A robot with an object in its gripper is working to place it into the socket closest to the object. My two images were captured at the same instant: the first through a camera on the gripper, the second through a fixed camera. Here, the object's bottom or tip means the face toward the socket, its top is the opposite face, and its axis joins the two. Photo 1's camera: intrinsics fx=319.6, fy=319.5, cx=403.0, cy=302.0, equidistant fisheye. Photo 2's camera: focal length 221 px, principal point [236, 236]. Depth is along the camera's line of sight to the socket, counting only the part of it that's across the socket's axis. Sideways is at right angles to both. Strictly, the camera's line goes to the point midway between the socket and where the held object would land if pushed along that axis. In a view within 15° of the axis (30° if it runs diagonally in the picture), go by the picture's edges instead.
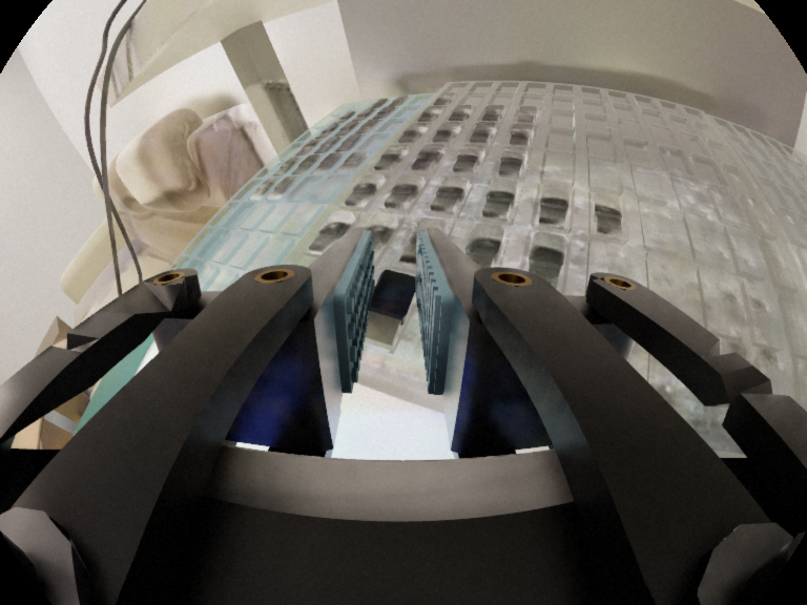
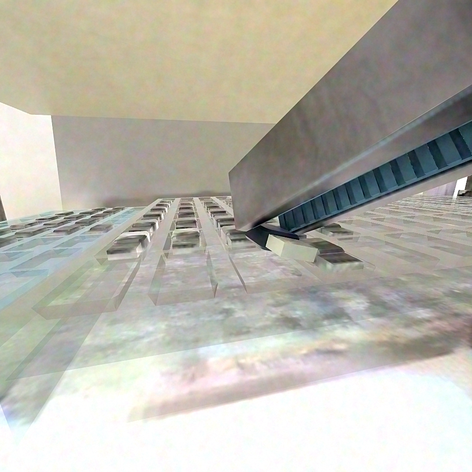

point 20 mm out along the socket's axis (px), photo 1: [370, 276]
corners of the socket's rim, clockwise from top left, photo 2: [225, 248], [267, 244], [305, 275], [244, 282]
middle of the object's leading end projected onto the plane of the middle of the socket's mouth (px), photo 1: [392, 320]
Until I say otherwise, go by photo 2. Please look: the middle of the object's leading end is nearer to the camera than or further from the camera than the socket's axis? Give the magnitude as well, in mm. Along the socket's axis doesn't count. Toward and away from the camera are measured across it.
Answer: nearer, 2.4 mm
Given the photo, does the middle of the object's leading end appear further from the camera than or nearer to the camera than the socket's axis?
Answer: nearer
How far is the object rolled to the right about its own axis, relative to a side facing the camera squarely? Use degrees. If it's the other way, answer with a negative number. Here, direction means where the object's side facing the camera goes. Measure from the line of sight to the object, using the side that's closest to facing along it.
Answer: 31
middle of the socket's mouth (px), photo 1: [387, 309]
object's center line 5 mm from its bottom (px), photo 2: [277, 236]
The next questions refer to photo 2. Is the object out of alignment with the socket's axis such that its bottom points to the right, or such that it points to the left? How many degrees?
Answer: left, 15 degrees
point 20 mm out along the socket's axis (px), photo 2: [258, 206]
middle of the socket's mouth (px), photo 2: [258, 259]
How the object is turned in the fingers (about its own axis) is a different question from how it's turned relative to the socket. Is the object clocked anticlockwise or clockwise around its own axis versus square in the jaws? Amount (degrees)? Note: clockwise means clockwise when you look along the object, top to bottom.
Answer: clockwise, 18 degrees
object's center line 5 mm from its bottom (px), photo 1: [388, 305]
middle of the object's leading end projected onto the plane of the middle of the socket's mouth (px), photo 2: [273, 262]
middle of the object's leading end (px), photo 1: [389, 312]
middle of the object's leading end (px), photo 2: [273, 249]
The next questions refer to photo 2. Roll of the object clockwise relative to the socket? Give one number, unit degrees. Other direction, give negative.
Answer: -6
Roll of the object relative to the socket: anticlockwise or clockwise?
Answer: anticlockwise
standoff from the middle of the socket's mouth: 4.9 mm
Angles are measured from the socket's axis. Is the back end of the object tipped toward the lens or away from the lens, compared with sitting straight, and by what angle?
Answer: Away from the lens, 7°
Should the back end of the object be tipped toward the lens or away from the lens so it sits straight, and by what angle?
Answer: Toward the lens, 7°
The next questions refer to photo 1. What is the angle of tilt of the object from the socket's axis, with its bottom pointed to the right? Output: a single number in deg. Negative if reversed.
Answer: -12
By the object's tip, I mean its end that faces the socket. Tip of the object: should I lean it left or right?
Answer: Right.
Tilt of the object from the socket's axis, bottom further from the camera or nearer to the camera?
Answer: further
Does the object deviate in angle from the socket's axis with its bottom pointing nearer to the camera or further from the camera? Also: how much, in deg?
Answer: further, 11 degrees
